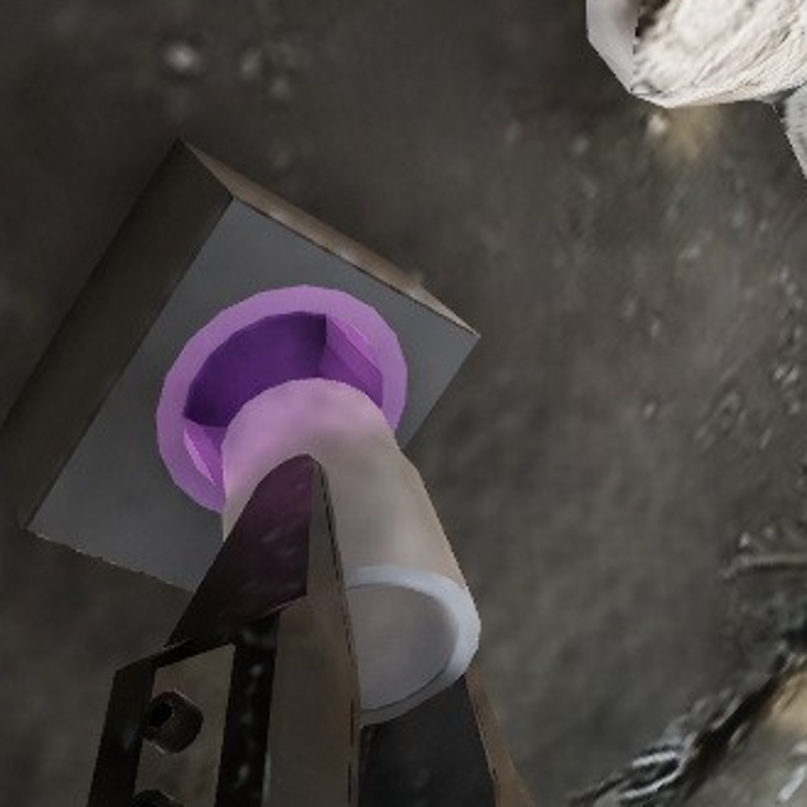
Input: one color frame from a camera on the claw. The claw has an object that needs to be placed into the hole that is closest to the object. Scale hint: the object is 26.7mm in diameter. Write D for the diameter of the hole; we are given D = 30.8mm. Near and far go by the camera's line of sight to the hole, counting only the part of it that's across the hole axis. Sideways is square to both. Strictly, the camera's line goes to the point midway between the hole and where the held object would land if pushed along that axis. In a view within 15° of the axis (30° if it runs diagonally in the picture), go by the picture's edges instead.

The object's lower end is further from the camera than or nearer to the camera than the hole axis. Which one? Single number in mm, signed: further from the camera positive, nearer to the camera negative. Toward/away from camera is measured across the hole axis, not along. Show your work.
Leading end at (305, 449), hole at (286, 409)
Gap along the axis ≈ 6.9 mm
Pushed straight in, it lands at (289, 426)
Its miss has a component of 15.6 px further from the camera
Scale that way ≈ 5.57 px/mm
Offset = 15.6 / 5.57 = 2.8 mm
Final answer: +2.8

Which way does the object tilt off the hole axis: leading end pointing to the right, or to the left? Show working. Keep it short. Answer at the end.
Leading end at (305, 449)
30 mm back along its center line: (347, 593)
If it were straight, that would be at (396, 571)
The difference has a component of 52.5 px to the left
At about 8.31 px/mm, that's 52.5 / 8.31 = 6.3 mm
Its back end leans asin(6.3 / 30) = 12° that way, so its leading end points to the right
Final answer: right
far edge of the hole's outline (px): (335, 476)
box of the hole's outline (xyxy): [183, 312, 383, 499]
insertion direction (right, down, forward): [-0.43, -0.28, 0.86]
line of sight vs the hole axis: 35°
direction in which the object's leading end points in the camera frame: [-0.24, -0.36, 0.90]
